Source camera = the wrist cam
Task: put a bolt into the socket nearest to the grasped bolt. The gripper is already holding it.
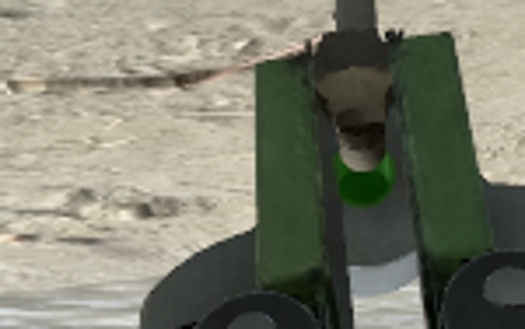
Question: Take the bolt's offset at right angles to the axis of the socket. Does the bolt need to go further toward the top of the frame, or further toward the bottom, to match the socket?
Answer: Further toward the top
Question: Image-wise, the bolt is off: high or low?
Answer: Low
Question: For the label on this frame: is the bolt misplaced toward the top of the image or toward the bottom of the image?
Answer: Bottom
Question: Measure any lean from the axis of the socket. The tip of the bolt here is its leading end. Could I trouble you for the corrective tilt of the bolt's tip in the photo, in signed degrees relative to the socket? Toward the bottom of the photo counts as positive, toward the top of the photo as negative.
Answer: -8°
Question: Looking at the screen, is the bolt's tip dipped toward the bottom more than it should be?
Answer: Yes
